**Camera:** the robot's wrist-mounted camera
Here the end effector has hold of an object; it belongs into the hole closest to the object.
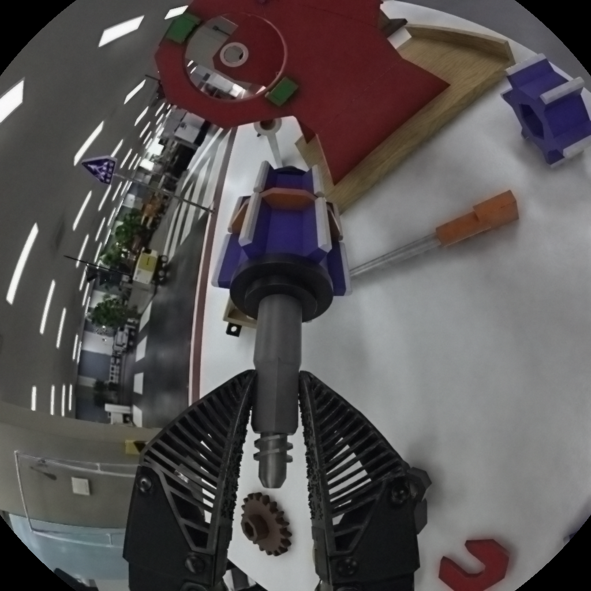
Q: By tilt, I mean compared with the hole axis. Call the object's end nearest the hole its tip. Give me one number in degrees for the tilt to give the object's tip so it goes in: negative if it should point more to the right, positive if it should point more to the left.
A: +11°
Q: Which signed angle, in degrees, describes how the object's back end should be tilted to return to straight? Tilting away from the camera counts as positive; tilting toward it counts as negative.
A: +7°
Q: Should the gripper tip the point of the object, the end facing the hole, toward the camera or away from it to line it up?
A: Toward the camera
